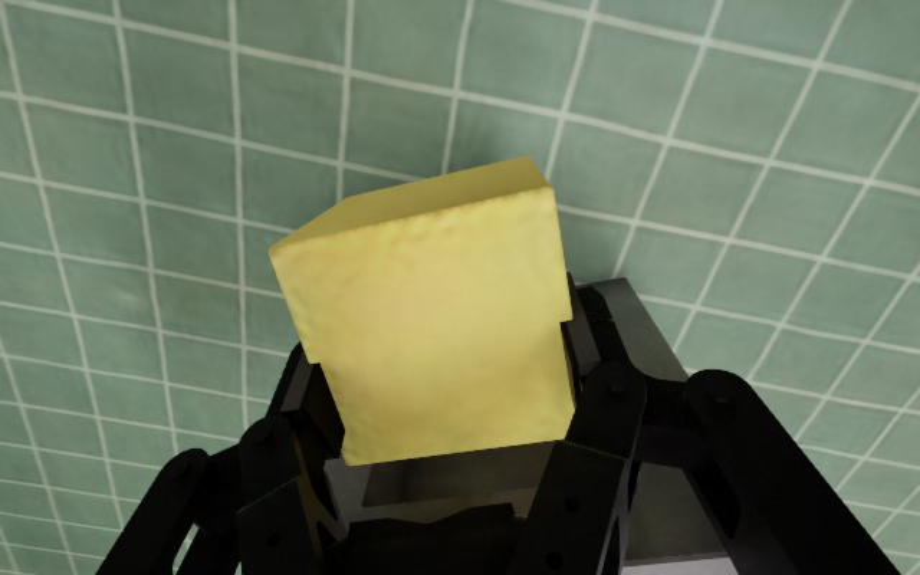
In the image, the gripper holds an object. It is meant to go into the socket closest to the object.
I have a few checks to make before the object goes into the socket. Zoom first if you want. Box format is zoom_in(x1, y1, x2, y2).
zoom_in(230, 55, 750, 575)
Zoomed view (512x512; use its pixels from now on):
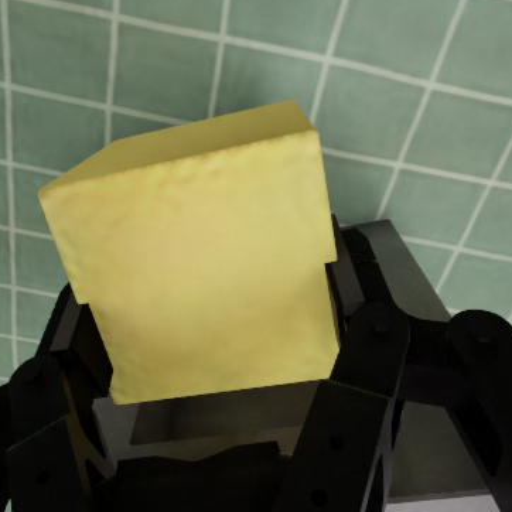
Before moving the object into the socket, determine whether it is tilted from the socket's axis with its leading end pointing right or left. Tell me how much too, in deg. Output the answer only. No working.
2° left
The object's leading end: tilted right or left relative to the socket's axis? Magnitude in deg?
2° left
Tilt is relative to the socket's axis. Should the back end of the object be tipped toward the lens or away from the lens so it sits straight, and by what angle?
Toward the lens, 6°
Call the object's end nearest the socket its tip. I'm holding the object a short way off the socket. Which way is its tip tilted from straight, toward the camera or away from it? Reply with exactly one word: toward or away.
toward
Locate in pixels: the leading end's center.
(235, 326)
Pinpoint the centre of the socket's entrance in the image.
(242, 353)
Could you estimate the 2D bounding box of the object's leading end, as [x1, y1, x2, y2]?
[114, 268, 355, 407]
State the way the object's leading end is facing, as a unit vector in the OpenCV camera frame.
[0.21, 0.91, 0.35]
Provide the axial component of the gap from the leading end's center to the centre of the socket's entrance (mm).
13.6
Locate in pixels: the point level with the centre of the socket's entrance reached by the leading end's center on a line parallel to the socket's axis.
(243, 354)
